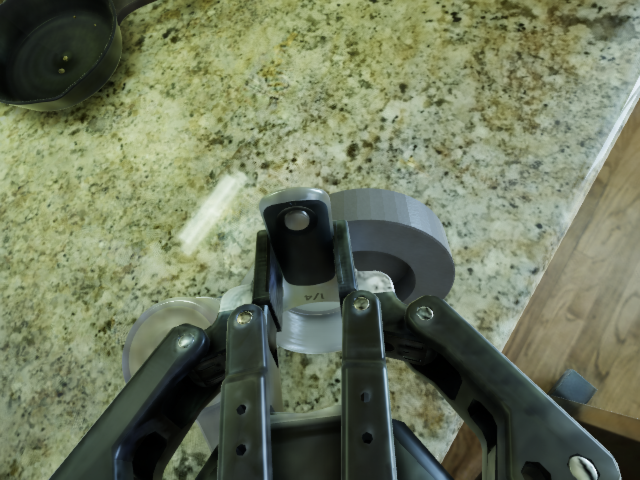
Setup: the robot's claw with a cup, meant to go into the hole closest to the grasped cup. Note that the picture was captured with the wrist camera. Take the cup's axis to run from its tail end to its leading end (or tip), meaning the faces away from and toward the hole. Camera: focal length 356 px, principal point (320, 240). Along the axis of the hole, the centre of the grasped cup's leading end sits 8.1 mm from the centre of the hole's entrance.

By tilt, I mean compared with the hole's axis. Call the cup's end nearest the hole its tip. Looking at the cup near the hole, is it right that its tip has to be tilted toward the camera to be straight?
No

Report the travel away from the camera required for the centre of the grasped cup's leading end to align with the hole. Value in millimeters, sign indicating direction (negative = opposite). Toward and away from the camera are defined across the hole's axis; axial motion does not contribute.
4.6
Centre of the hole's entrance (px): (363, 284)
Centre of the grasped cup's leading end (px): (319, 291)
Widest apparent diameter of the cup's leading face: 90 px
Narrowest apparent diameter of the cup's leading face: 51 px
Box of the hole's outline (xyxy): [312, 250, 415, 312]
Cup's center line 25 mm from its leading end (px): (322, 329)
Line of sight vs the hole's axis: 53 degrees
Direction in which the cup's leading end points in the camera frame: [-0.06, -0.74, 0.67]
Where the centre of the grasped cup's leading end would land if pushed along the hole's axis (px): (319, 280)
